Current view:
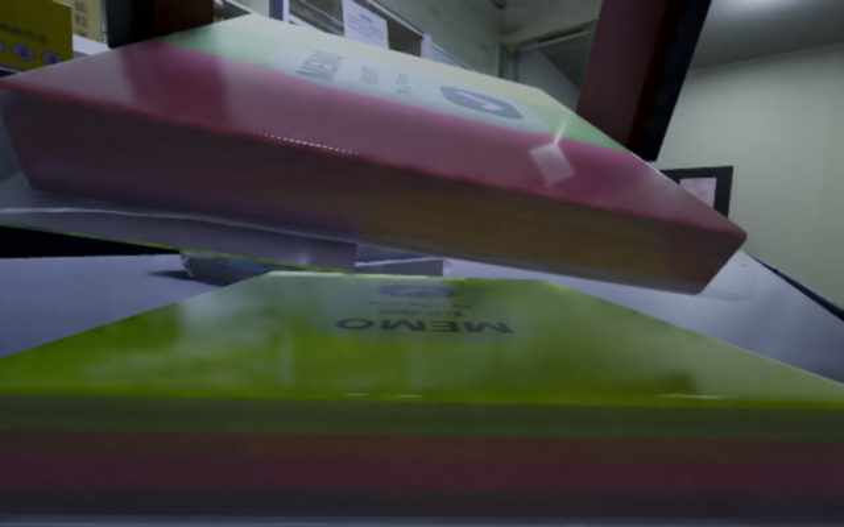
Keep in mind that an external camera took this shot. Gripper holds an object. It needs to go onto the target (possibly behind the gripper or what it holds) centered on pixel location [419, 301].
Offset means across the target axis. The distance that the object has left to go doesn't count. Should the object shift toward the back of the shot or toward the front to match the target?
Toward the front
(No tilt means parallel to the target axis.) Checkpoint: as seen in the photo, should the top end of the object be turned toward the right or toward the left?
left
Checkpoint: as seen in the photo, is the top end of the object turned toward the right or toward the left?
right
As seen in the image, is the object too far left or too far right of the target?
Too far left
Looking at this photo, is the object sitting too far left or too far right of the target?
It's sitting too far left.
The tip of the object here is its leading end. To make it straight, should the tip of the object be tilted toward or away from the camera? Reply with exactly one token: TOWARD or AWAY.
TOWARD
